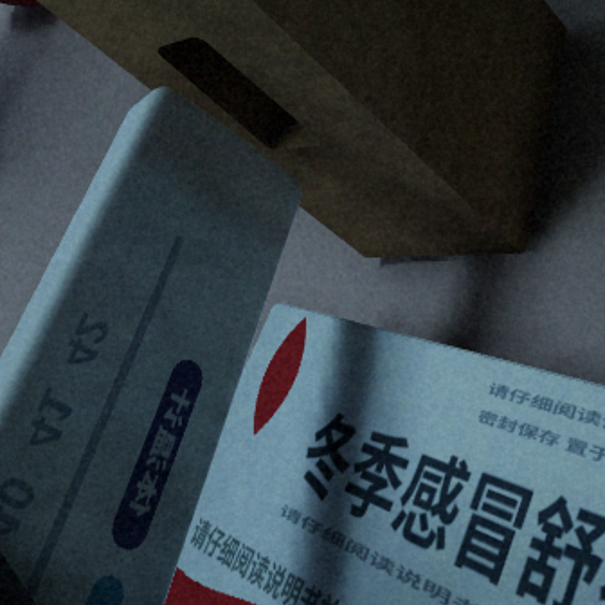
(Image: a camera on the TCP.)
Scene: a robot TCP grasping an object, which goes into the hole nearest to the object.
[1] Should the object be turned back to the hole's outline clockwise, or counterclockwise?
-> clockwise
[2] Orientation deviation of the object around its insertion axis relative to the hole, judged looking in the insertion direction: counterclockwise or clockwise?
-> counterclockwise
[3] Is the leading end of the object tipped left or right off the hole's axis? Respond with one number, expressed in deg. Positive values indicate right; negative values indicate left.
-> 2
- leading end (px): (221, 142)
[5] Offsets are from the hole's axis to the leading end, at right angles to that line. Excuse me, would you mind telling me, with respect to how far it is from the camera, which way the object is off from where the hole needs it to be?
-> Too far from the camera
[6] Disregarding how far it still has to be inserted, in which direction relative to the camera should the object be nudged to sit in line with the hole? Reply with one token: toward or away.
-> toward
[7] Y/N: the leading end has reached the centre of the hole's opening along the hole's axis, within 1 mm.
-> no
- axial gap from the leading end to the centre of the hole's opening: 6 mm
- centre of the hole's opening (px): (238, 98)
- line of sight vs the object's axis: 55°
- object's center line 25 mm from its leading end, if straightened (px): (166, 293)
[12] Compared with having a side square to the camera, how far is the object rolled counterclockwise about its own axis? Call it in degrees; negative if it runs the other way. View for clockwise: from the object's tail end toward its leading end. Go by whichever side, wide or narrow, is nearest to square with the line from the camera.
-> -24
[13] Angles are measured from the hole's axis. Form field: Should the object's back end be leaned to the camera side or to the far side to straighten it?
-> The back end should be leaned 10° to the far side.
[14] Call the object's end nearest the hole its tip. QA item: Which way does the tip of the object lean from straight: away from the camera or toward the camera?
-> The tip leans 10° away from the camera.
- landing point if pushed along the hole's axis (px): (234, 108)
